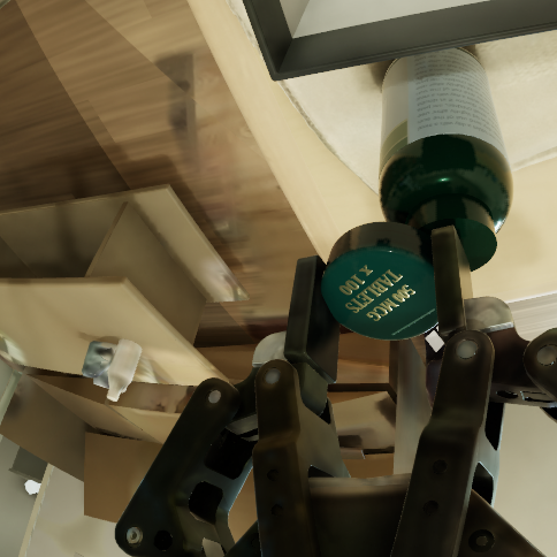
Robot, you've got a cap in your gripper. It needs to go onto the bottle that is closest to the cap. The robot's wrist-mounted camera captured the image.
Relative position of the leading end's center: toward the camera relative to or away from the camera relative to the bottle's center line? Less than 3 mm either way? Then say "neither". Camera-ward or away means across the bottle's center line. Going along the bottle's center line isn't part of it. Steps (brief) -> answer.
Leading end at (388, 270), bottle at (451, 249)
Gap along the axis ≈ 6.6 mm
Pushed straight on, it lands at (389, 254)
Its miss has a component of 3.3 px away from the camera
Scale that way ≈ 1.88 px/mm
Offset = 3.3 / 1.88 = 1.8 mm
Answer: neither
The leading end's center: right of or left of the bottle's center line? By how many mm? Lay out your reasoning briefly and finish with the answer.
Leading end at (388, 270), bottle at (451, 249)
Gap along the axis ≈ 6.6 mm
Pushed straight on, it lands at (389, 254)
Its miss has a component of 62.4 px left
Scale that way ≈ 3.02 px/mm
Offset = 62.4 / 3.02 = 20.7 mm
Answer: left, 20.7 mm
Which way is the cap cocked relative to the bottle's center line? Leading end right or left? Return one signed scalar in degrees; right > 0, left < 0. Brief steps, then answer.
Leading end at (388, 270)
10 mm back along its center line: (385, 290)
If it were straight, that would be at (388, 295)
The difference has a component of 2.6 px left
At about 3.23 px/mm, that's 2.6 / 3.23 = 0.8 mm
Its rear end leans asin(0.8 / 10) = 5° that way, so its leading end points right
Answer: 5
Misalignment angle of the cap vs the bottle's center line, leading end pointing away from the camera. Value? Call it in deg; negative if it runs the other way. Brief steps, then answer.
If it were straight, the cap would be seen about 53° from end-on
It's seen about 40° from end-on
Its rear end leans 53 - 40 = 13° toward the camera, so its leading end points away from the camera
Answer: 13
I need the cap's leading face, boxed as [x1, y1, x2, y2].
[328, 220, 450, 313]
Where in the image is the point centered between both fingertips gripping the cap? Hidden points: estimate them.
(383, 257)
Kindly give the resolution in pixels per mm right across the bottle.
3.0
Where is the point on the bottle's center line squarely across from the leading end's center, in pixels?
(452, 264)
